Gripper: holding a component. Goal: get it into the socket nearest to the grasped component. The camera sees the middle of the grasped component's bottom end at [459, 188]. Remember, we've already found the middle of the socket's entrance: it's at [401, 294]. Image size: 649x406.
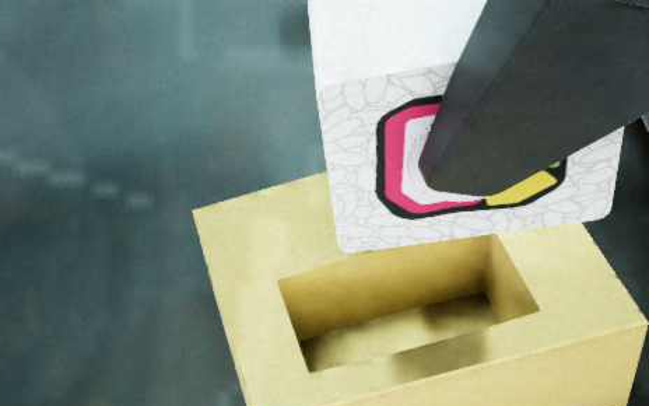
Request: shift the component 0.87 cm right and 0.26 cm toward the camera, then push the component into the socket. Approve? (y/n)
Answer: No. That move goes the wrong way. Twist the component 12° counterclockwise, as seen from its back end. Move the component 0.87 cm left and 0.26 cm toward the camera. Then guide it straight in.
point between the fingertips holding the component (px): [434, 137]
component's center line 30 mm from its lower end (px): [458, 13]
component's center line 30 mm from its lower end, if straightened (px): [464, 12]
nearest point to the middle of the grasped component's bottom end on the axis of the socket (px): [398, 203]
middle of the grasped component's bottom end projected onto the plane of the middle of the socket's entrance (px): [457, 281]
